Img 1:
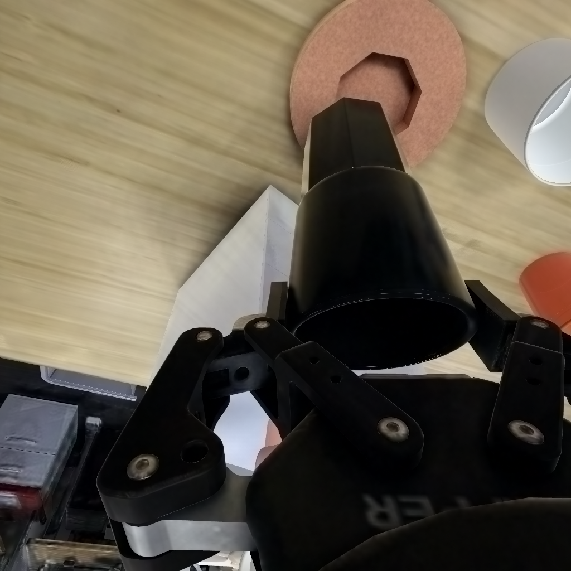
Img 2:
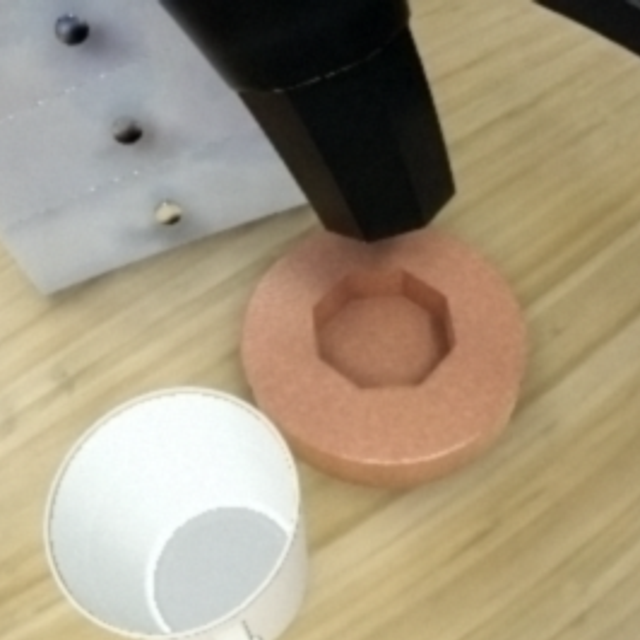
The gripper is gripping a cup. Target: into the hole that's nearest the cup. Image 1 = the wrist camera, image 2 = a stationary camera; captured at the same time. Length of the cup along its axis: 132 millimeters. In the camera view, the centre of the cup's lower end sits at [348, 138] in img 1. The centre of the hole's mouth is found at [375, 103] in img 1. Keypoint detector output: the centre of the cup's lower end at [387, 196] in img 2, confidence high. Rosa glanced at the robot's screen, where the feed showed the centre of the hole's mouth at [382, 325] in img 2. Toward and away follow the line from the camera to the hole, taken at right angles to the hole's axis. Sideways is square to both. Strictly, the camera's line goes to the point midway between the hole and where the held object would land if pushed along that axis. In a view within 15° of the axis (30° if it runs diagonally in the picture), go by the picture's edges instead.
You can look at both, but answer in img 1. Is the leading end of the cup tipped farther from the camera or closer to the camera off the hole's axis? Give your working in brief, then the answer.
Leading end at [348, 138]
50 mm back along its center line: [356, 198]
If it were straight, that would be at [361, 175]
The difference has a component of 19.6 px farther from the camera
At about 1.71 px/mm, that's 19.6 / 1.71 = 11.5 mm
Its rear end leans asin(11.5 / 50) = 13° that way, so its leading end points closer to the camera
Answer: Closer

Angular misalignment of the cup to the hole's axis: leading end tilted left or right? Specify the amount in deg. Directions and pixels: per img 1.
Right, 9 deg

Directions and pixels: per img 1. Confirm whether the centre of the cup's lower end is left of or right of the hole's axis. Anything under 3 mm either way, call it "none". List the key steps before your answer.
Leading end at [348, 138], hole at [375, 103]
Gap along the axis ≈ 44.5 mm
Pushed straight in, it lands at [340, 115]
Its miss has a component of 37.7 px left
Scale that way ≈ 1.57 px/mm
Offset = 37.7 / 1.57 = 24.0 mm
Answer: Left
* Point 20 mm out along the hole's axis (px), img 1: [381, 112]
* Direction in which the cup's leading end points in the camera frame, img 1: [0.00, -0.85, 0.53]
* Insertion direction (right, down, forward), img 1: [0.00, -0.67, 0.74]
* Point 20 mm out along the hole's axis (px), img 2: [380, 291]
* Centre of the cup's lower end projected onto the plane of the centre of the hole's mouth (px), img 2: [394, 277]

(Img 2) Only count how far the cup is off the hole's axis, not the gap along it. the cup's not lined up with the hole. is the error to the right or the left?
to the right

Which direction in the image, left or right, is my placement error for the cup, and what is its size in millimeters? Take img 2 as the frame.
Right, 6.0 mm
